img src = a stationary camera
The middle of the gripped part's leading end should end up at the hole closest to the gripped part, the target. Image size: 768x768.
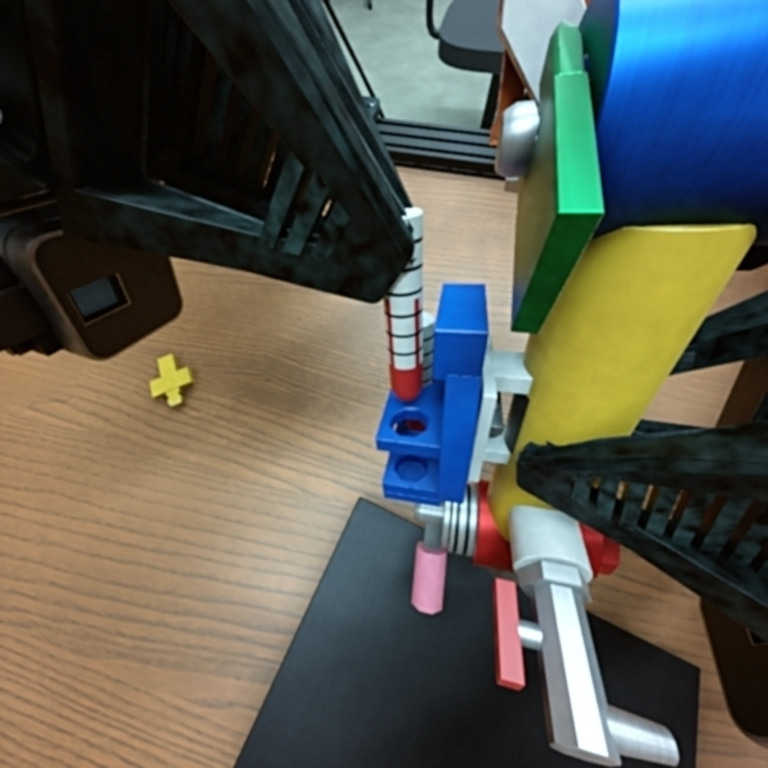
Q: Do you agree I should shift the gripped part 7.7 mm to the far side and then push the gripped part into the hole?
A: Not yet. That move goes the wrong way. Move the gripped part 7.7 mm to the near side. Then slide it straight in.
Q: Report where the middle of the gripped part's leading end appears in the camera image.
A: (406, 393)
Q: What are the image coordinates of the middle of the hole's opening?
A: (409, 421)
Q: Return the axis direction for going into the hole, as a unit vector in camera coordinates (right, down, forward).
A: [0.07, 0.77, 0.63]
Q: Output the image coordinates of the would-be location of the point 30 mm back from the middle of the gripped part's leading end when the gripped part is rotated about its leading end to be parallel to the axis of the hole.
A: (403, 292)
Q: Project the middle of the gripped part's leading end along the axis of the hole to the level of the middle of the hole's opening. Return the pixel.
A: (407, 402)
